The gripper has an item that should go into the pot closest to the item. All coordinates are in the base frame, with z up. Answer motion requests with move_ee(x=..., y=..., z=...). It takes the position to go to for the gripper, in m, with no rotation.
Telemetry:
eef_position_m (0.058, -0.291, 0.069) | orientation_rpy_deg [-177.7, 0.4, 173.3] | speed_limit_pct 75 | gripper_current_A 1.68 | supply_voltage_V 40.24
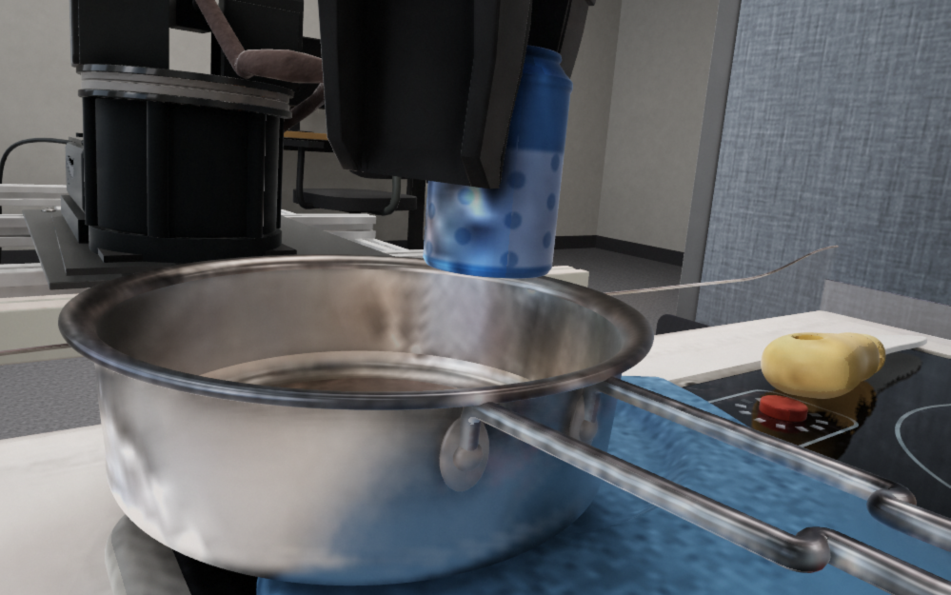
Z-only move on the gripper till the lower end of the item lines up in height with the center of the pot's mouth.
move_ee(x=0.058, y=-0.291, z=0.060)
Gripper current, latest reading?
1.68 A
